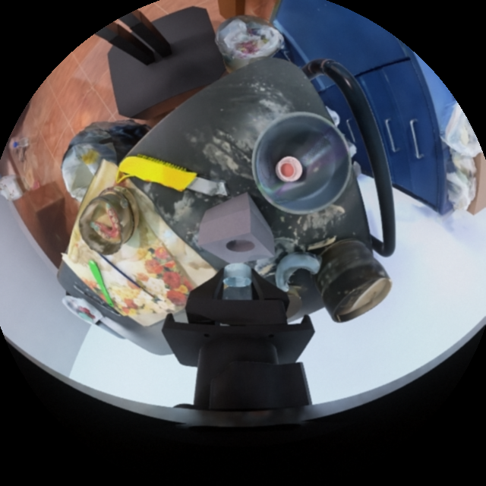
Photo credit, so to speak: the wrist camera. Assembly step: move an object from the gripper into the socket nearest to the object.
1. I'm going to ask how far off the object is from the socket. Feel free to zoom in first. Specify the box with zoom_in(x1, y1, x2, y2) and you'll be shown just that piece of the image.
zoom_in(170, 200, 270, 300)
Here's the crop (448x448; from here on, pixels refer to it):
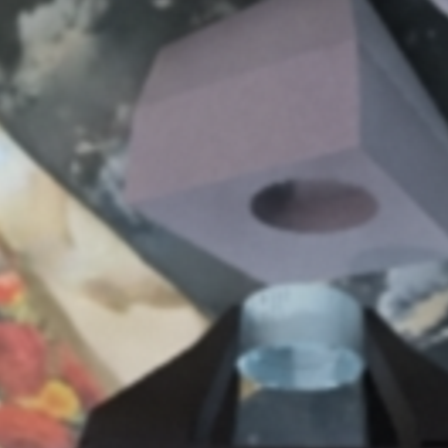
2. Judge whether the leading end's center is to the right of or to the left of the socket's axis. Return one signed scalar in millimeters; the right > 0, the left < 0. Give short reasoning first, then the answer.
Leading end at (301, 309), socket at (314, 208)
Gap along the axis ≈ 25.6 mm
Pushed straight in, it lands at (303, 217)
Its miss has a component of 10.9 px to the left
Scale that way ≈ 3.82 px/mm
Offset = 10.9 / 3.82 = 2.9 mm
=> -2.9
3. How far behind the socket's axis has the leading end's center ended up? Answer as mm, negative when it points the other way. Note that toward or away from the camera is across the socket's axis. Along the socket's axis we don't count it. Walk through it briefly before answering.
Leading end at (301, 309), socket at (314, 208)
Gap along the axis ≈ 25.6 mm
Pushed straight in, it lands at (303, 217)
Its miss has a component of 8.9 px away from the viewer
Scale that way ≈ 1.57 px/mm
Offset = 8.9 / 1.57 = 5.7 mm
=> 5.7
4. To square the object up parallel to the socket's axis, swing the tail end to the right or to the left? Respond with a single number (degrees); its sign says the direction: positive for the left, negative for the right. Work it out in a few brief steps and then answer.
Leading end at (301, 309)
10 mm back along its center line: (301, 345)
If it were straight, that would be at (301, 347)
The difference has a component of 0.3 px to the right
At about 4.03 px/mm, that's 0.3 / 4.03 = 0.1 mm
Its tail end leans asin(0.1 / 10) = 1° that way, so its leading end points to the left
=> 1
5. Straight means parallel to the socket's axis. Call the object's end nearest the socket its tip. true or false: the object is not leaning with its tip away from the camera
false
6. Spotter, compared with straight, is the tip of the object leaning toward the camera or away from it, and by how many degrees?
Away from the camera, 9°
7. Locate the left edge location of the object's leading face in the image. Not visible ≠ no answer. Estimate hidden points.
(242, 308)
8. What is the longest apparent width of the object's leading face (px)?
118 px
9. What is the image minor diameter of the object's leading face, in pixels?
52 px
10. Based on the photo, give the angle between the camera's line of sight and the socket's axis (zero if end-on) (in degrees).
65°
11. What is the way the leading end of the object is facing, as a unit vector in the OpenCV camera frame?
[-0.01, -0.83, 0.56]
